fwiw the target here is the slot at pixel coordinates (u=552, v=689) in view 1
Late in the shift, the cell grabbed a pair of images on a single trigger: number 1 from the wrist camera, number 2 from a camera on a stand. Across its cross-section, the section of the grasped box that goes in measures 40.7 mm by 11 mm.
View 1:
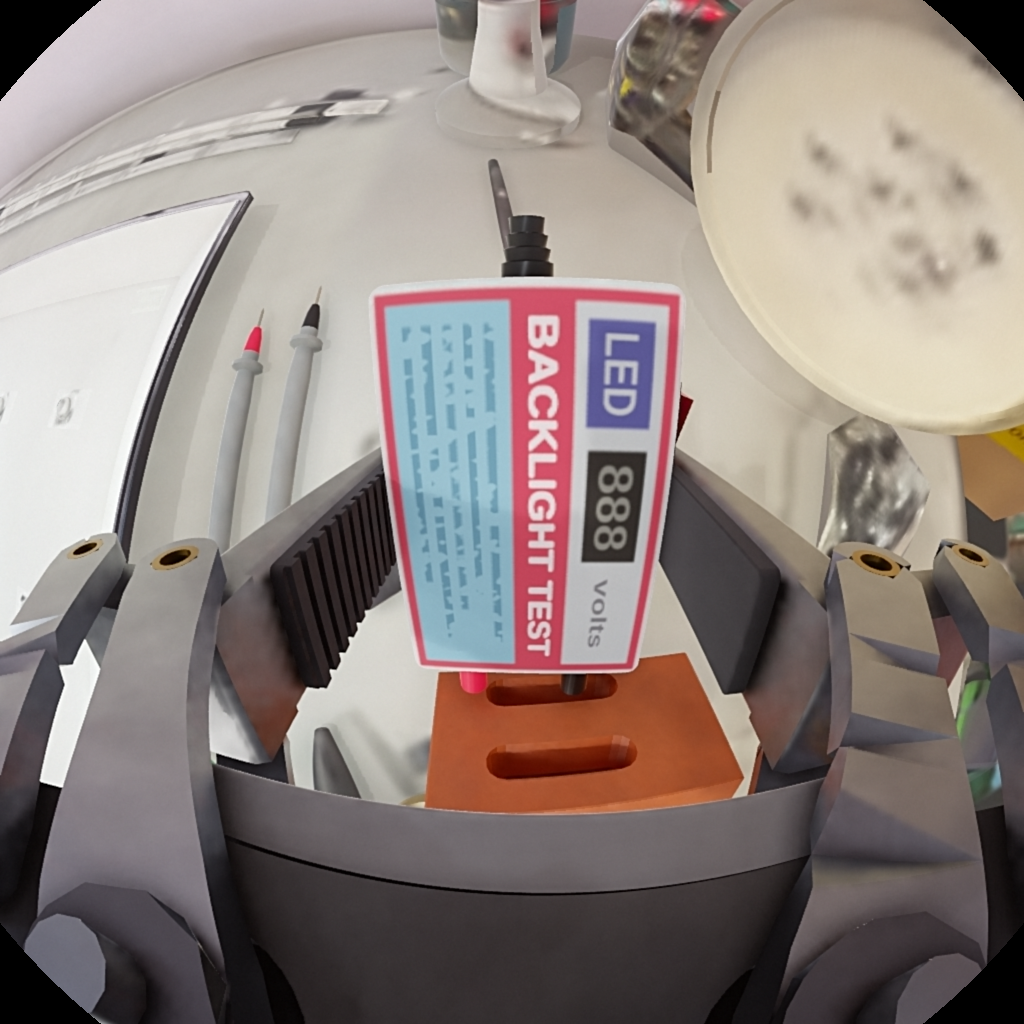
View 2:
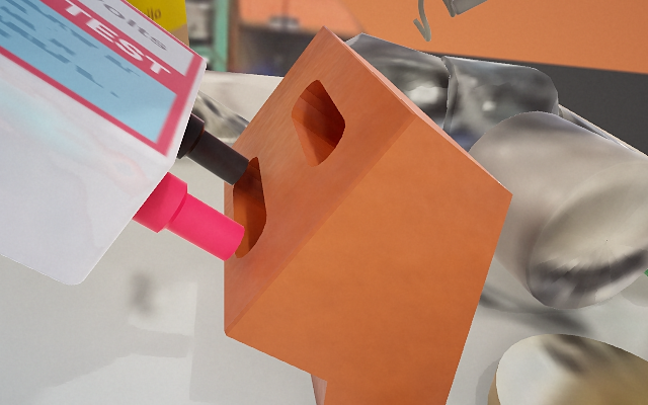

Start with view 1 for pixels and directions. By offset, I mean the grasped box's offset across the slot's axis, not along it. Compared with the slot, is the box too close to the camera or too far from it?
Too close

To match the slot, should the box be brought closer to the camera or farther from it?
Farther

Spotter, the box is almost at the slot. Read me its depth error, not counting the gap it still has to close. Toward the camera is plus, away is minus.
+2.7 mm

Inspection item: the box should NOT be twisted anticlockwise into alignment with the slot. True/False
False

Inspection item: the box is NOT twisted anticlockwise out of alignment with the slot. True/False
True

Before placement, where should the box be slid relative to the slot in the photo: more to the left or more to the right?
It should be slid more to the right.

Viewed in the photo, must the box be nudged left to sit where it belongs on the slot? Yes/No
No

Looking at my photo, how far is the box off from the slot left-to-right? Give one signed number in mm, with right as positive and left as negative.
-8.9 mm
